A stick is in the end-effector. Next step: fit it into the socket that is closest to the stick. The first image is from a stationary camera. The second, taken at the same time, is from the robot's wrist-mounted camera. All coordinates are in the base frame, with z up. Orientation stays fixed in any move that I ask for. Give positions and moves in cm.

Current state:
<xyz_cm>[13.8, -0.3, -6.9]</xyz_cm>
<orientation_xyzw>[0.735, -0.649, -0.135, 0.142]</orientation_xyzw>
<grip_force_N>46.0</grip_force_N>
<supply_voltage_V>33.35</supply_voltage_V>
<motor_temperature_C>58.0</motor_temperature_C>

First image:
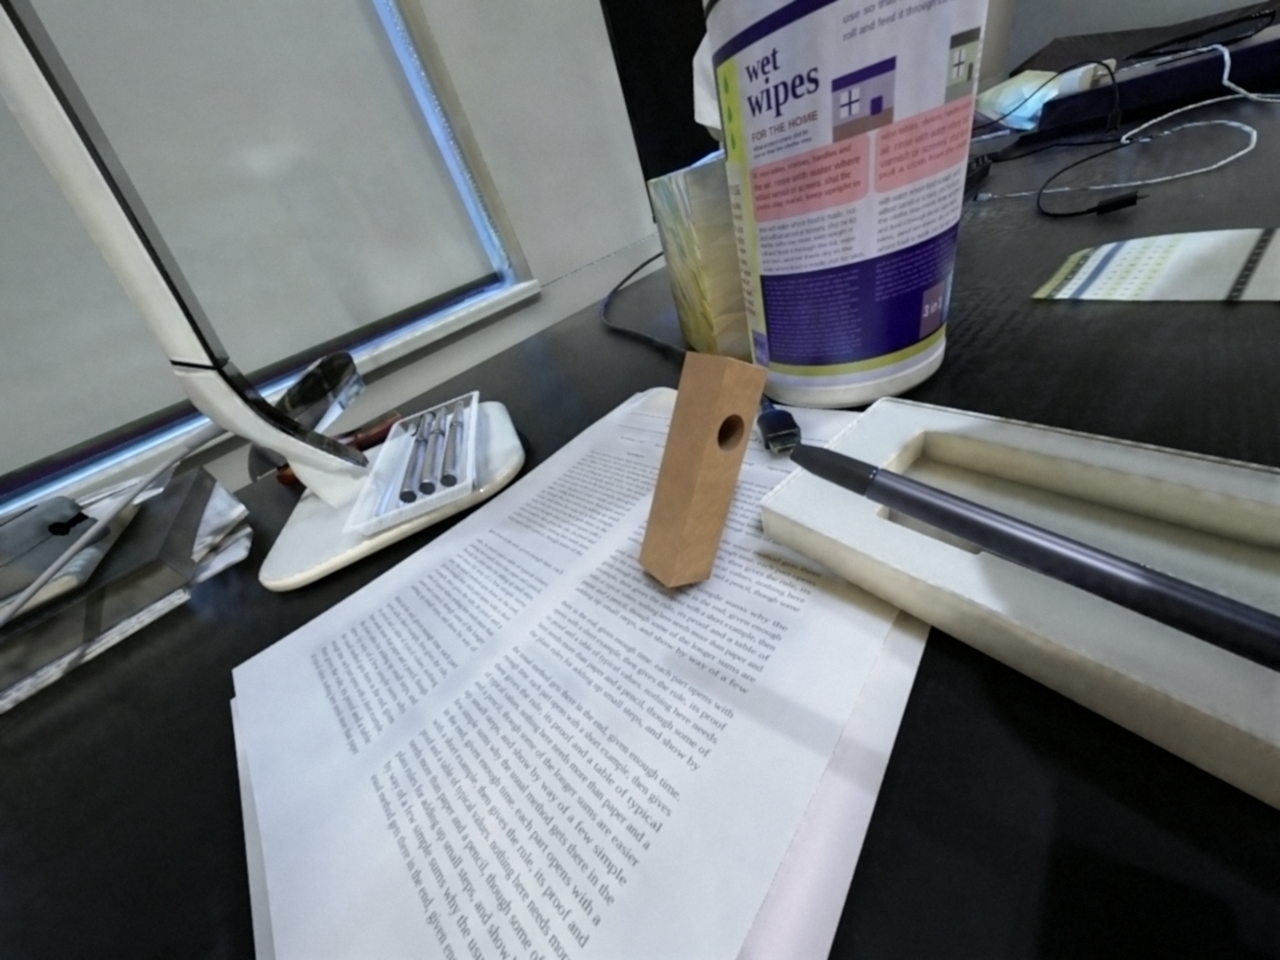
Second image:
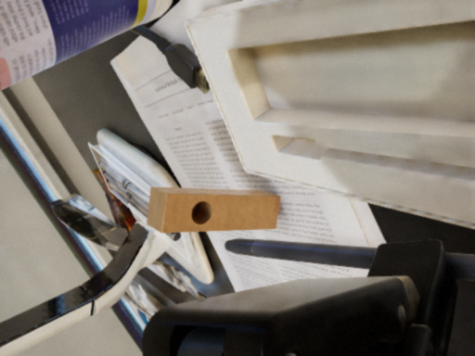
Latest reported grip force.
46.0 N
